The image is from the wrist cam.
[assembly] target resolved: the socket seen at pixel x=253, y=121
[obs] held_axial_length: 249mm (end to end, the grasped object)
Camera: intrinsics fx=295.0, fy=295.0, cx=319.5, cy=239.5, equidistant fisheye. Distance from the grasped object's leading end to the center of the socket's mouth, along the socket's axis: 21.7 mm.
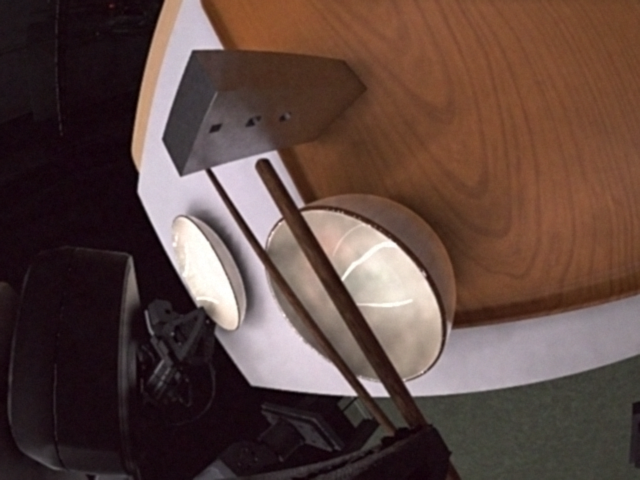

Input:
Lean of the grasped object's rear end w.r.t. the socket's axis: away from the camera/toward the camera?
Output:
Toward

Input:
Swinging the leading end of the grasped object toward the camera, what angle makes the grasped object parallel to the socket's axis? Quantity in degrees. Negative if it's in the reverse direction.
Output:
16

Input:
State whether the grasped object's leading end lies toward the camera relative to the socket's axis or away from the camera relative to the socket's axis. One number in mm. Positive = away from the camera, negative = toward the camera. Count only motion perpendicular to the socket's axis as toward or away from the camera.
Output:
-5.6

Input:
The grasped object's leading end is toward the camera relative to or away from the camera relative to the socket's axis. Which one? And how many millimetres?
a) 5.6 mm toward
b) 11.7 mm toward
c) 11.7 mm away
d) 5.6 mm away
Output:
a

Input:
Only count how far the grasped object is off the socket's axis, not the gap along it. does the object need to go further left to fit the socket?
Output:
no

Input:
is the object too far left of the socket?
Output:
yes

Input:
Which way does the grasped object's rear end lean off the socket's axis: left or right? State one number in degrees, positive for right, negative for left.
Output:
-1

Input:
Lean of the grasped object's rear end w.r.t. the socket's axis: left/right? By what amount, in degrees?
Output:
Left, 1°

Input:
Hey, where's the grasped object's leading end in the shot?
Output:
(261, 162)

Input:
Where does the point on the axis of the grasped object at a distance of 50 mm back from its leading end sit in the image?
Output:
(319, 261)

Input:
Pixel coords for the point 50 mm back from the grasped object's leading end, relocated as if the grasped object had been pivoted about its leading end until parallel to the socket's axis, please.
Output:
(324, 262)

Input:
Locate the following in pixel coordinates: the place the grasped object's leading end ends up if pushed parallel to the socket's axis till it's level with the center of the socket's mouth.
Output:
(237, 124)

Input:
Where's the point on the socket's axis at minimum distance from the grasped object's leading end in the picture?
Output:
(276, 157)
